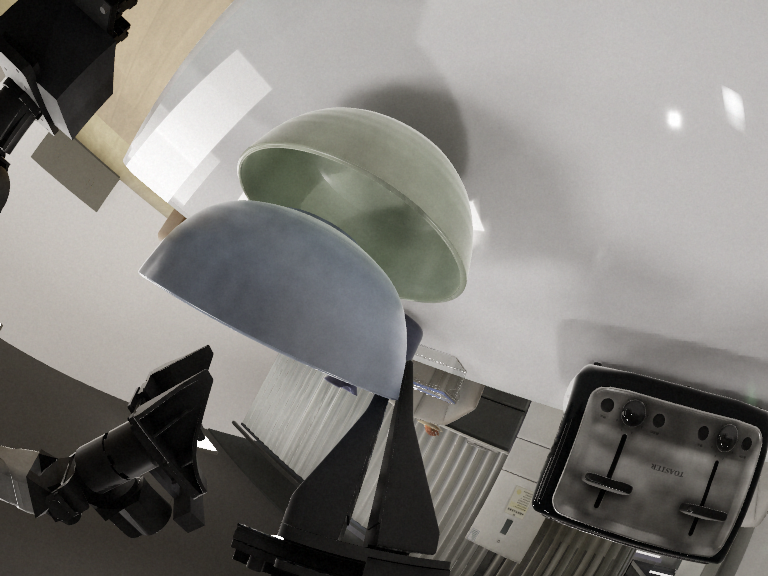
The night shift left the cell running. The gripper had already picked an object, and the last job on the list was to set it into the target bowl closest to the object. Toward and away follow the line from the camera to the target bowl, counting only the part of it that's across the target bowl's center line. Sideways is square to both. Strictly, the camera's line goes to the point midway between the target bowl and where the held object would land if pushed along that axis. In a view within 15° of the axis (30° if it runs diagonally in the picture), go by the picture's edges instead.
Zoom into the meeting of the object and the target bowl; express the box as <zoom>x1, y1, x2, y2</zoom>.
<zoom>120, 0, 560, 440</zoom>
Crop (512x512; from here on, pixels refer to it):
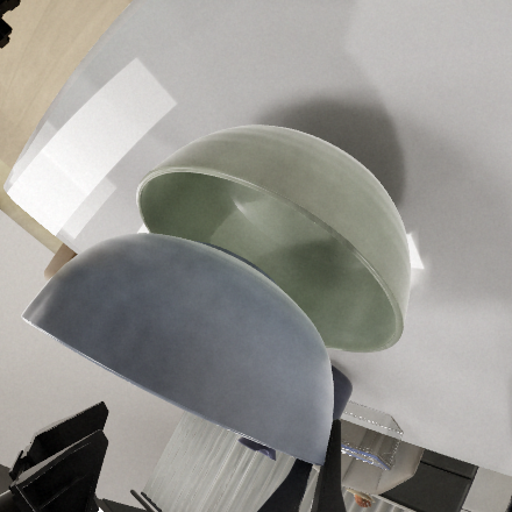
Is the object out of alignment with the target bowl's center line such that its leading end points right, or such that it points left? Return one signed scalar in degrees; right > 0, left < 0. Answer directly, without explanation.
-3
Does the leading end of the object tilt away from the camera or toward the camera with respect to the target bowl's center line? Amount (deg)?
2° away
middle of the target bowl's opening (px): (260, 277)
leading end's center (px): (229, 276)
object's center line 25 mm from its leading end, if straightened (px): (199, 325)
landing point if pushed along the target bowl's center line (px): (236, 264)
